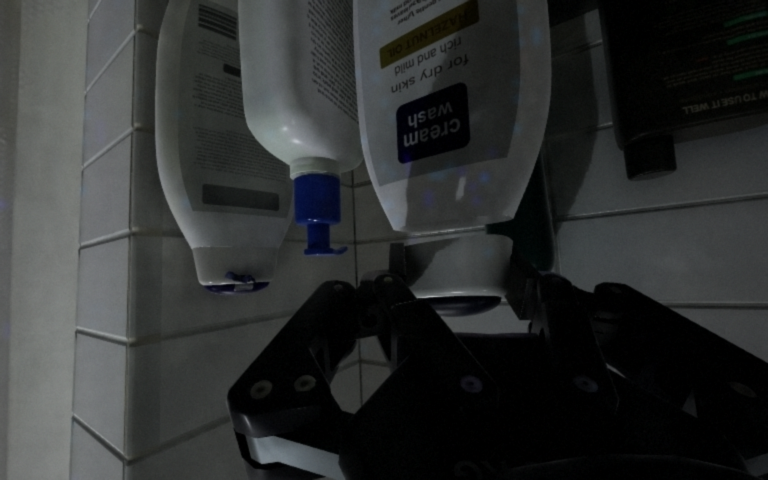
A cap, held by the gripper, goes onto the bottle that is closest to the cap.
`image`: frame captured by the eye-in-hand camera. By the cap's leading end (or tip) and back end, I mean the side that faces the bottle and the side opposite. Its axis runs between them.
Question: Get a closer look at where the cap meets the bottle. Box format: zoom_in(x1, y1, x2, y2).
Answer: zoom_in(340, 160, 580, 400)
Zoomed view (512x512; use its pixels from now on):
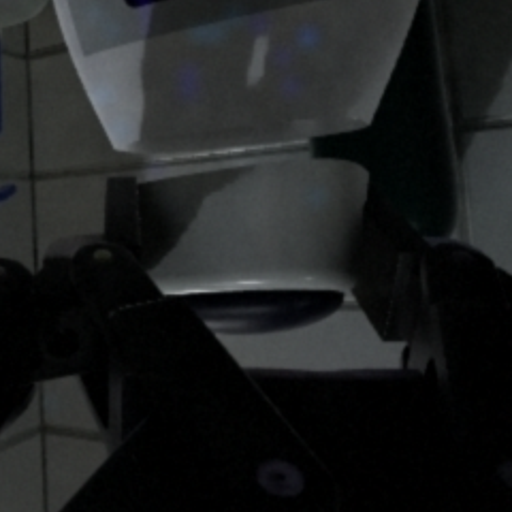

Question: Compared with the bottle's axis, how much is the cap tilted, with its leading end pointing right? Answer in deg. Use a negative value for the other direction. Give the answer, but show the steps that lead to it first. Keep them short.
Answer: Leading end at (235, 185)
30 mm back along its center line: (241, 313)
If it were straight, that would be at (243, 312)
The difference has a component of 2.3 px left
At about 4.4 px/mm, that's 2.3 / 4.4 = 0.5 mm
Its back end leans asin(0.5 / 30) = 1° that way, so its leading end points right
So: 1

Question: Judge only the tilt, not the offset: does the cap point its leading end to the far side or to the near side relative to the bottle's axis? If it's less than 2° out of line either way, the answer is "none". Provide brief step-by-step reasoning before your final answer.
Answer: If it were straight, the cap would be seen about 87° from end-on
It's seen about 77° from end-on
Its back end leans 87 - 77 = 10° to the near side, so its leading end points to the far side
So: far side

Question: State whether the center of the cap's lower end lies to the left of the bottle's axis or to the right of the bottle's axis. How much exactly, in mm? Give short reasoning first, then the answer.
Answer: Leading end at (235, 185), bottle at (233, 138)
Gap along the axis ≈ 11.2 mm
Pushed straight on, it lands at (232, 139)
Its miss has a component of 1.5 px left
Scale that way ≈ 4.26 px/mm
Offset = 1.5 / 4.26 = 0.4 mm
So: left, 0.4 mm

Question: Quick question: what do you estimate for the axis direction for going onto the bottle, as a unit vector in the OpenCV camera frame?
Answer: [-0.05, -0.99, 0.09]

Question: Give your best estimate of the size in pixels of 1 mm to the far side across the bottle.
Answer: 0.5

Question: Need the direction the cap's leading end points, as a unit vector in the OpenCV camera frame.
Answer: [0.01, -0.97, 0.26]
